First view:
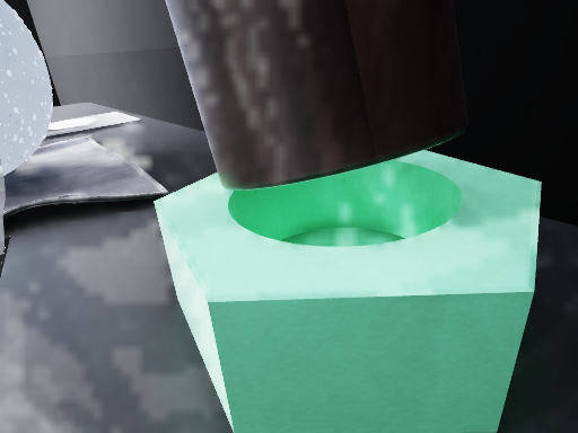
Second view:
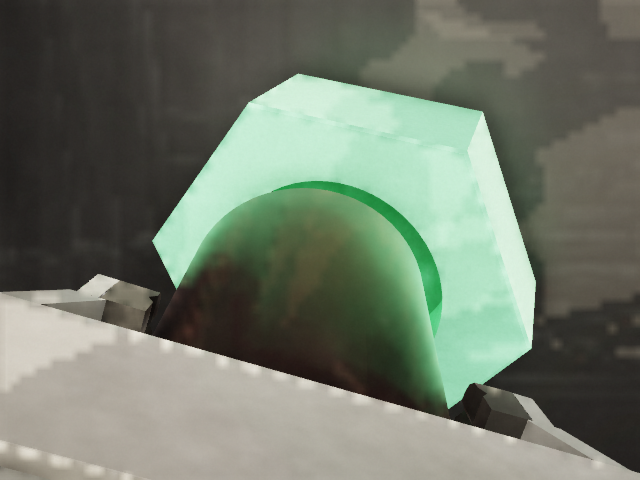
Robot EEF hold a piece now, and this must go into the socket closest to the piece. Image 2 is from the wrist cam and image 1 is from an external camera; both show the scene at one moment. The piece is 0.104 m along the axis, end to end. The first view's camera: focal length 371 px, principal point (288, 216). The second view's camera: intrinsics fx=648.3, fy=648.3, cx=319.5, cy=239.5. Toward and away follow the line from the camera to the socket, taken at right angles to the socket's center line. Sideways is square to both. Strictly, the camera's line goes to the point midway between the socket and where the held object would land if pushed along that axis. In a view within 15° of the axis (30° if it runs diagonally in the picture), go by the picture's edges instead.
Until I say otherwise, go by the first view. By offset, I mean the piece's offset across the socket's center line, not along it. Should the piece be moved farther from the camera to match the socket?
Yes

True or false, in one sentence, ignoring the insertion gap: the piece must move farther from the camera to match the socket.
True, it must move farther from the camera.

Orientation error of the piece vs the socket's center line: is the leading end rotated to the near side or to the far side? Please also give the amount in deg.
10 degrees to the near side

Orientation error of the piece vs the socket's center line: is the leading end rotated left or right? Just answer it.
right
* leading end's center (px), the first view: (339, 155)
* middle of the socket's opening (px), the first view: (341, 190)
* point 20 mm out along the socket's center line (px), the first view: (340, 138)
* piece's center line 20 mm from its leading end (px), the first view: (326, 97)
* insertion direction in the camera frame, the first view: [0.07, 0.90, 0.43]
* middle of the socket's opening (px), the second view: (328, 291)
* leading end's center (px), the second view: (304, 302)
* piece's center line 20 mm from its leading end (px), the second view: (300, 333)
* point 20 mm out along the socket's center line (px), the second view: (310, 320)
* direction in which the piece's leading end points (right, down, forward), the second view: [0.05, -0.41, 0.91]
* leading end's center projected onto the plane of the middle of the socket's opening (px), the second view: (318, 281)
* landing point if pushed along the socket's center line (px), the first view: (340, 196)
